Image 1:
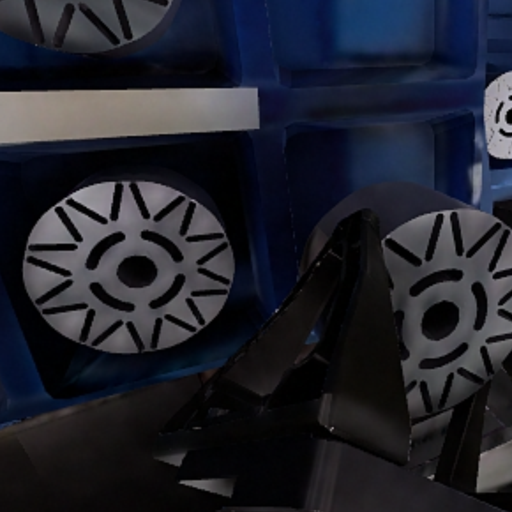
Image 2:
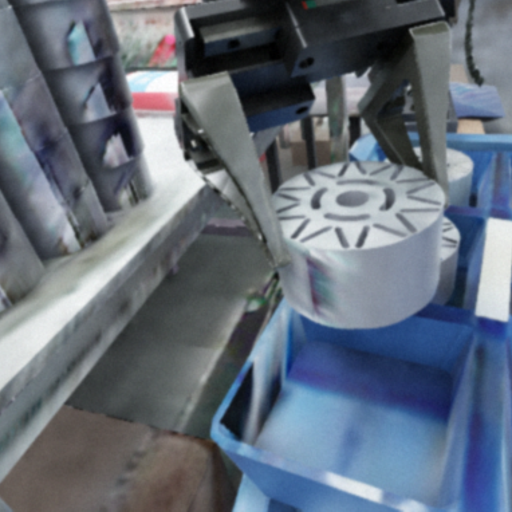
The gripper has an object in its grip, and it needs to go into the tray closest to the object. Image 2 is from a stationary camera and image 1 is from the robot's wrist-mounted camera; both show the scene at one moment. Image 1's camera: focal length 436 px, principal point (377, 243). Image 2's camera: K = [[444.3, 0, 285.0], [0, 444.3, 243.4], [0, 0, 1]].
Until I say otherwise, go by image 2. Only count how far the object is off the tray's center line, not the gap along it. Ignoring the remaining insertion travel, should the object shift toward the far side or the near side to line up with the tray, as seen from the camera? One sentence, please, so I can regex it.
It should shift toward the near side.
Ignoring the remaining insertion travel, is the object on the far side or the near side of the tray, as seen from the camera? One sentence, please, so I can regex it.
It is on the far side.
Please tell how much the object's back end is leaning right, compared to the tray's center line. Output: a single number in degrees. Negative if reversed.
-1
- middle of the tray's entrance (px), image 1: (390, 223)
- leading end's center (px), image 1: (389, 272)
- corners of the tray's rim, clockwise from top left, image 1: (279, 123), (476, 107), (469, 296), (305, 338)
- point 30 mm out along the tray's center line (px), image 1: (417, 241)
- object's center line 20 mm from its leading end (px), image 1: (411, 293)
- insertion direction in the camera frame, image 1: [-0.39, -0.31, 0.87]
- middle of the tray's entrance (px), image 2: (354, 376)
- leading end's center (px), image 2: (357, 272)
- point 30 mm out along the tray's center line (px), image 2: (351, 335)
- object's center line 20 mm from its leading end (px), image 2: (354, 238)
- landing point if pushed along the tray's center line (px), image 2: (360, 342)
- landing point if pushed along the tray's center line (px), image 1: (349, 236)
